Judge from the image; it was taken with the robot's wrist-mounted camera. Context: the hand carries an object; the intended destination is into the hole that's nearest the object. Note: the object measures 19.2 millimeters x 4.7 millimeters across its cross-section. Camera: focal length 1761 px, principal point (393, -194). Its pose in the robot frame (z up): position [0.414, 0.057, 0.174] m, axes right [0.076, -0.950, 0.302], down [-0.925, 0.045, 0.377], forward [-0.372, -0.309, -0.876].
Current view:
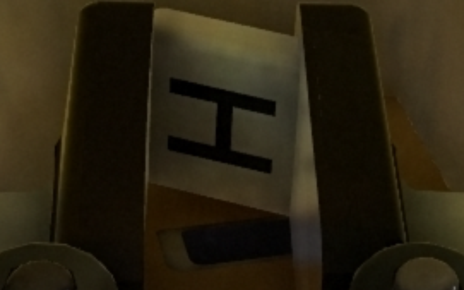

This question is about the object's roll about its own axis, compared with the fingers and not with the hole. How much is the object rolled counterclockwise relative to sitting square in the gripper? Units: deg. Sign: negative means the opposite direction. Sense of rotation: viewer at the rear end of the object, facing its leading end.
-21
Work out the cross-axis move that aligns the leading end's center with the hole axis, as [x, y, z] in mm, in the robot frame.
[0.0, -6.2, 1.7]
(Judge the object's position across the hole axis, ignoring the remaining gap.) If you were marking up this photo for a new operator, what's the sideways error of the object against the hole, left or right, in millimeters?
Left, 6.4 mm
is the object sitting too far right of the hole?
no
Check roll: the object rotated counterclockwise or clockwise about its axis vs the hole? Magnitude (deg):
Clockwise, 32°
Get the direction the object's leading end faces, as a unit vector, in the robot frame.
[-1.00, -0.01, -0.06]
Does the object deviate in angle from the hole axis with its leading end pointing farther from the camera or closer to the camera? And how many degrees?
Farther, 4°
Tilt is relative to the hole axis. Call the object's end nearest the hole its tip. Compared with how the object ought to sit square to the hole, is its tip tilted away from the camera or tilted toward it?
Away from the camera
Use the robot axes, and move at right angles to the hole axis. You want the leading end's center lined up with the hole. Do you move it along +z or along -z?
+z
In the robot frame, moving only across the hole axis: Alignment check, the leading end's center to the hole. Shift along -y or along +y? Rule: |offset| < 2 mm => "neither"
-y
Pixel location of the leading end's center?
(223, 190)
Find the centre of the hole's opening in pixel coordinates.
(281, 237)
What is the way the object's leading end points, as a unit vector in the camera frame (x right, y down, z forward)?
[-0.09, 0.90, 0.43]
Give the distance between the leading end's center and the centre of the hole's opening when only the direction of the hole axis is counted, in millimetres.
5.5 mm
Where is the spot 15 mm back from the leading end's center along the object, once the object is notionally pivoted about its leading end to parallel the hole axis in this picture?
(229, 64)
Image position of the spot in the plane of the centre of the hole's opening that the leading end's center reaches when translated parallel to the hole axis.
(221, 234)
